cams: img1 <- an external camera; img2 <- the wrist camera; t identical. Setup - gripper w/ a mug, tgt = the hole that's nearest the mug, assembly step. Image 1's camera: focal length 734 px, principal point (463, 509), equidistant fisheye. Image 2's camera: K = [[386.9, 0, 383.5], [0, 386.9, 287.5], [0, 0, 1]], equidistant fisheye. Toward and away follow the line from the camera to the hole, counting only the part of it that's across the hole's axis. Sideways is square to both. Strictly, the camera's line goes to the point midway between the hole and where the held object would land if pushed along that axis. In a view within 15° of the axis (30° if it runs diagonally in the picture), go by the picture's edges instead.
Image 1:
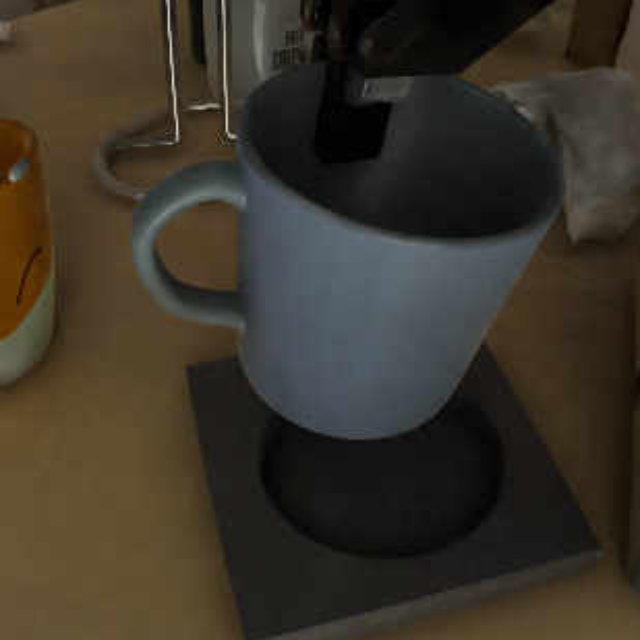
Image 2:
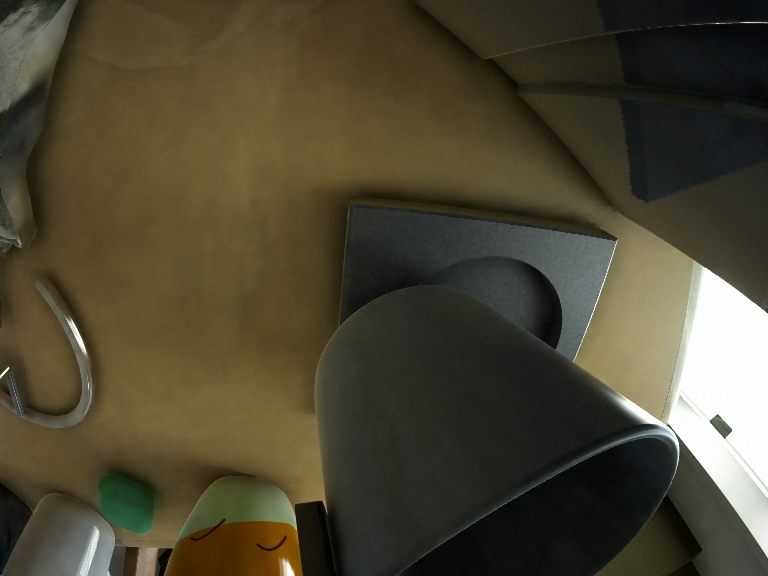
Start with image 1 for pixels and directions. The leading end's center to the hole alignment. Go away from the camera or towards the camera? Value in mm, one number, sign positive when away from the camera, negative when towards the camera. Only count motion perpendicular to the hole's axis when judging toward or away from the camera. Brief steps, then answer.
Image 1: leading end at (349, 347), hole at (382, 451)
Image 2: leading end at (415, 378), hole at (478, 344)
Let g be the gap along the axis, d the offset away from image 1's camera, and s the offset to the right in image 1
s ≈ -13.2 mm
In image 1 it looks 35.4 mm out along the axis: 0.64 g + 0.77 d + 0.03 s = 35.4
In image 2 it looks -0.1 mm out along the axis: 0.64 g - 0.64 d - 0.43 s = -0.1
Solving: g = 20.5 mm, d = 29.5 mm
=> -29.5
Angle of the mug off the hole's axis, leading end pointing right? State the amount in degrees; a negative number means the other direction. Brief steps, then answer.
Leading end at (349, 347)
50 mm back along its center line: (378, 240)
If it were straight, that would be at (355, 227)
The difference has a component of 24.2 px right
At about 3.35 px/mm, that's 24.2 / 3.35 = 7.2 mm
Its back end leans asin(7.2 / 50) = 8° that way, so its leading end points left
=> -8
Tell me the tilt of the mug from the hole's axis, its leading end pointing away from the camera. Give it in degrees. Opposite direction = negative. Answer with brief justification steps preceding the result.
If it were straight, the mug would be seen about 48° from end-on
It's seen about 42° from end-on
Its back end leans 48 - 42 = 6° towards the camera, so its leading end points away from the camera
=> 6
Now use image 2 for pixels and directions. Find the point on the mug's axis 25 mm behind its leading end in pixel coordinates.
(439, 417)
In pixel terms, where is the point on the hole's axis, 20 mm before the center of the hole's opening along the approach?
(493, 372)
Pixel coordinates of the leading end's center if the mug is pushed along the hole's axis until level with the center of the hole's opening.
(407, 348)
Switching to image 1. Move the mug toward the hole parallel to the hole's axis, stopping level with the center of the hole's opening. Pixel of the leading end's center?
(348, 388)
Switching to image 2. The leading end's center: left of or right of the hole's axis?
Left
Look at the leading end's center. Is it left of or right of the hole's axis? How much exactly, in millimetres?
29.5 mm left
